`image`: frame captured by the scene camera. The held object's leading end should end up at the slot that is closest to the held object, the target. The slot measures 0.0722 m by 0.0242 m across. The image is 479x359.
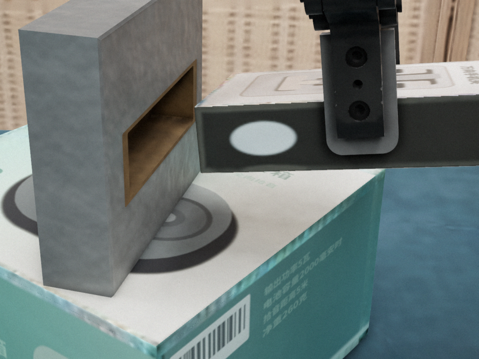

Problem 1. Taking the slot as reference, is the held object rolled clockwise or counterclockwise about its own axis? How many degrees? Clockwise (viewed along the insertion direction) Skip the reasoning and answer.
10 degrees clockwise

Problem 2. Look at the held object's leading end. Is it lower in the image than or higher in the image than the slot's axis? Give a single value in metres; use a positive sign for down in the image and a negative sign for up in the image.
-0.0054

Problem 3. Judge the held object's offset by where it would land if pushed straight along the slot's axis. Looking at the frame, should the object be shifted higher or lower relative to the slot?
Lower

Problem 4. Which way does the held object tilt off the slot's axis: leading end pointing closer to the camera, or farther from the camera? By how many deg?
2 degrees closer

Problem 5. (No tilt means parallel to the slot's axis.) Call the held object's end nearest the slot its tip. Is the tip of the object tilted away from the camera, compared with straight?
No

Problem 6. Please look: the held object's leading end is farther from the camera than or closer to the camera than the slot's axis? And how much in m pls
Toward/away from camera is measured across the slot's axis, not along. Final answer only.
0.0005 m farther

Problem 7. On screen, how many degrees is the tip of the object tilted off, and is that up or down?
10°, down

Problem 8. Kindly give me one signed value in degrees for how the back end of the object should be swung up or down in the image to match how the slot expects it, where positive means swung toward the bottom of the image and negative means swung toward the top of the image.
+10°

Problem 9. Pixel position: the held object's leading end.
[217, 118]

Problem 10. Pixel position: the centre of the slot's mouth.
[164, 126]

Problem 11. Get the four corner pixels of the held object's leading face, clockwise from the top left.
[193, 106], [232, 72], [237, 127], [200, 174]

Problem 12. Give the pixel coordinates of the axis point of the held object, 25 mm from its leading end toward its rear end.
[284, 115]

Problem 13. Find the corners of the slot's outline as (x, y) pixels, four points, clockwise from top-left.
[193, 65], [193, 120], [130, 197], [127, 133]

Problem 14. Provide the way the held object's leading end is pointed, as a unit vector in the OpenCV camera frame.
[-0.98, 0.03, 0.19]

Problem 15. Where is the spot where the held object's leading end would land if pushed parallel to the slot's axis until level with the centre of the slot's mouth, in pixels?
[166, 111]

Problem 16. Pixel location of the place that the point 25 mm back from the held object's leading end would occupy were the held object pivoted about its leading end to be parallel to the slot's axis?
[284, 126]

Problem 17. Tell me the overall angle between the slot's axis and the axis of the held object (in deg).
10

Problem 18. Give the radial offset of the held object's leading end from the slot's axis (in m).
0.0054
